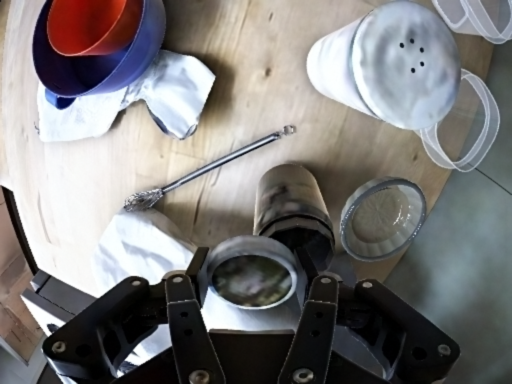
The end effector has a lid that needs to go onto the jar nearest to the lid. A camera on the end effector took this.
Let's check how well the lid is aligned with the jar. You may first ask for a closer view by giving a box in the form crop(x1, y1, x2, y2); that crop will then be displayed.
crop(80, 104, 360, 384)
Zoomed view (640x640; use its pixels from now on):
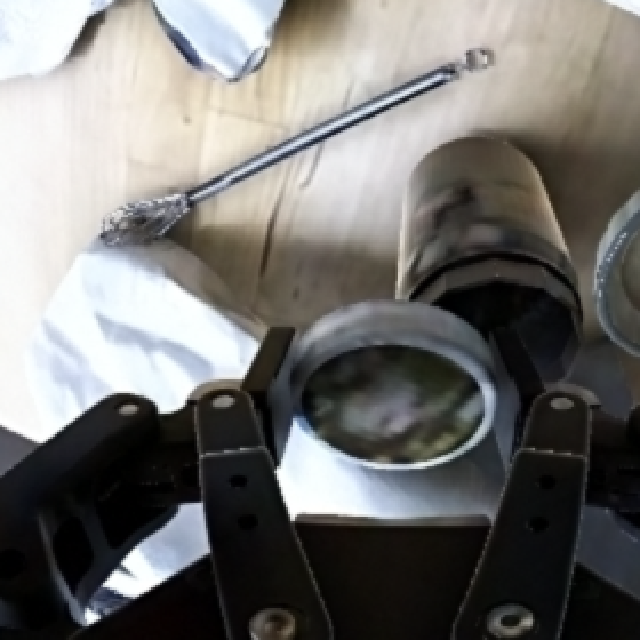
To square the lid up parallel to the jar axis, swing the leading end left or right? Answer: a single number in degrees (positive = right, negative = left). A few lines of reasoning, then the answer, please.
Leading end at (393, 378)
10 mm back along its center line: (392, 405)
If it were straight, that would be at (391, 405)
The difference has a component of 0.8 px right
At about 3.95 px/mm, that's 0.8 / 3.95 = 0.2 mm
Its back end leans asin(0.2 / 10) = 1° that way, so its leading end points left
Final answer: 1
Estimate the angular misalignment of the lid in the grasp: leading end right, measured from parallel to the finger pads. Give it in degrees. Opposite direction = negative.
1
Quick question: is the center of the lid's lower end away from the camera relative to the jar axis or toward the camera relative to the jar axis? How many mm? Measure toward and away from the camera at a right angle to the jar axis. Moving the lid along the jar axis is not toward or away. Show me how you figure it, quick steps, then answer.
Leading end at (393, 378), jar at (495, 351)
Gap along the axis ≈ 3.4 mm
Pushed straight on, it lands at (394, 369)
Its miss has a component of 14.2 px away from the camera
Scale that way ≈ 2.68 px/mm
Offset = 14.2 / 2.68 = 5.3 mm
Final answer: Away, 5.3 mm
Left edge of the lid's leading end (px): (293, 378)
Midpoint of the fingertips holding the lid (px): (393, 356)
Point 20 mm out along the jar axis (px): (503, 407)
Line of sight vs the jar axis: 43°
